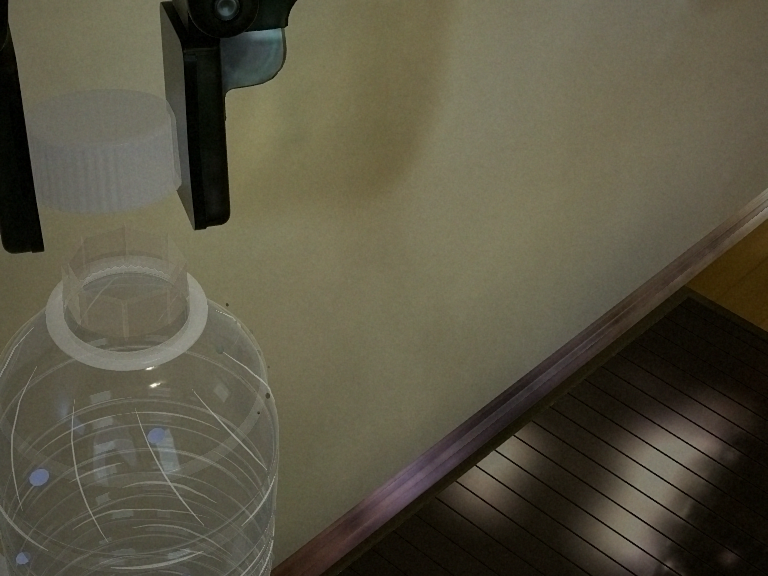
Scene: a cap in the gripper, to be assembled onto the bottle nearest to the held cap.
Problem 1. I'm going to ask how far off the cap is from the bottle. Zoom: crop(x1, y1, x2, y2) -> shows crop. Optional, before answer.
crop(0, 70, 320, 390)
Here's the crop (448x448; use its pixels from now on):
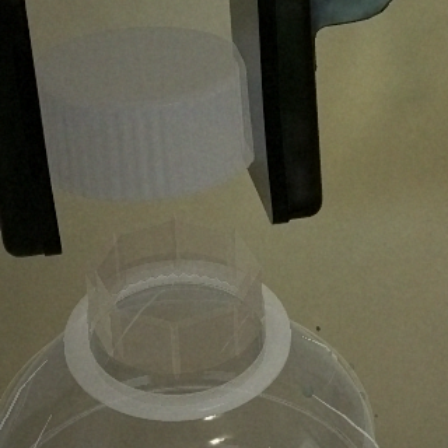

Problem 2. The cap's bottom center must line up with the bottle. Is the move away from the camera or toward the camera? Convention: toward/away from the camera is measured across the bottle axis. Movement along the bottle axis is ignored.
Toward

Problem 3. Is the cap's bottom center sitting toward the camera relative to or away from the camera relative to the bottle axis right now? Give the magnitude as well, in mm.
Away, 5 mm

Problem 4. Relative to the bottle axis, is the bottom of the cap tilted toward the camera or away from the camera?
Toward

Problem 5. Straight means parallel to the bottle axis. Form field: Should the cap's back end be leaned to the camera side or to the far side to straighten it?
The back end should be leaned 15° to the camera side.

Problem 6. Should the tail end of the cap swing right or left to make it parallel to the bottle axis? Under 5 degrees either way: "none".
none

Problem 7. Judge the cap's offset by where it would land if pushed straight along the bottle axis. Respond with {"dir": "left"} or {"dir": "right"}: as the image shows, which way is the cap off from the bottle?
{"dir": "left"}

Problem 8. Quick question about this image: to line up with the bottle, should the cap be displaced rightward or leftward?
It should be displaced rightward.
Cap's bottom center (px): (148, 155)
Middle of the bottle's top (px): (174, 269)
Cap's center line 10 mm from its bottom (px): (141, 86)
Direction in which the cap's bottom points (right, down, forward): [-0.01, 0.87, 0.49]
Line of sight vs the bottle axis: 48 degrees
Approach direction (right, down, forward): [-0.09, 0.72, 0.68]
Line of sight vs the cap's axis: 66 degrees
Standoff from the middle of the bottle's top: 16 mm
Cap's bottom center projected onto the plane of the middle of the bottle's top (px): (154, 244)
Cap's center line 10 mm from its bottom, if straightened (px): (143, 96)
